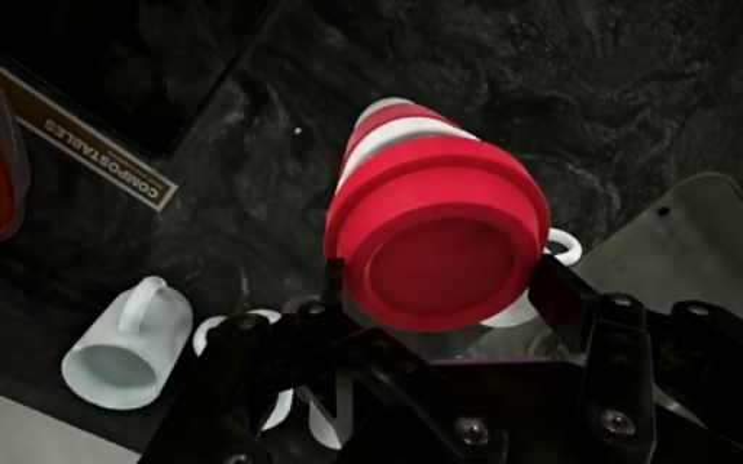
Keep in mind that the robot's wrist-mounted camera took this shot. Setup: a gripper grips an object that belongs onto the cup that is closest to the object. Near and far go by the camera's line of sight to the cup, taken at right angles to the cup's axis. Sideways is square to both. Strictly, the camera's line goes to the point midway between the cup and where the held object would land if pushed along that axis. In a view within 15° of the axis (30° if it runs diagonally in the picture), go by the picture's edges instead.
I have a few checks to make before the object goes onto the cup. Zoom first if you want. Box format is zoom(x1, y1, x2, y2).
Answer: zoom(190, 0, 590, 400)
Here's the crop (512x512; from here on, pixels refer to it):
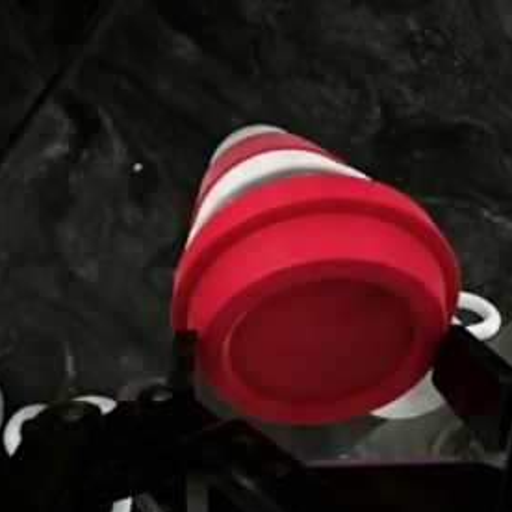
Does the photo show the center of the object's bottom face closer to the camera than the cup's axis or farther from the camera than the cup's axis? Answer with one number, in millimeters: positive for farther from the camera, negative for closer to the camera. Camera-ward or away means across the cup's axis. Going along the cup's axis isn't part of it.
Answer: -2.0
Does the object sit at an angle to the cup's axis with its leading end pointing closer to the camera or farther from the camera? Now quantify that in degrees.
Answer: Closer, 13.4°
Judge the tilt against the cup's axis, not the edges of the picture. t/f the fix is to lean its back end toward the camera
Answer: true
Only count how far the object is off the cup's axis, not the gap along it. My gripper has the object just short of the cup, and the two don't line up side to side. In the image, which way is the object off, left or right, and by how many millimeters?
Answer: Right, 1.2 mm
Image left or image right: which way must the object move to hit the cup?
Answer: Image left
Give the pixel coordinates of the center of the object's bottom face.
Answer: [307, 293]
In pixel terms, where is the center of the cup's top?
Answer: [298, 280]
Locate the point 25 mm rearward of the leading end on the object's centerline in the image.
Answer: [319, 345]
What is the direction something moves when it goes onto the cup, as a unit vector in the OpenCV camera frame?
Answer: [-0.05, -0.45, 0.89]
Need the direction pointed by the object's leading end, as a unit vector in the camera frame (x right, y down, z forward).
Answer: [-0.04, -0.66, 0.75]
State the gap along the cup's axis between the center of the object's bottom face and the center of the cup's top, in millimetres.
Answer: 16.1 mm
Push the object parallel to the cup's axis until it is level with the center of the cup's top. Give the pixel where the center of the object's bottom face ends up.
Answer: [300, 274]
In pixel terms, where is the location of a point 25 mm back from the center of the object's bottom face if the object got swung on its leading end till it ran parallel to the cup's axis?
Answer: [322, 329]
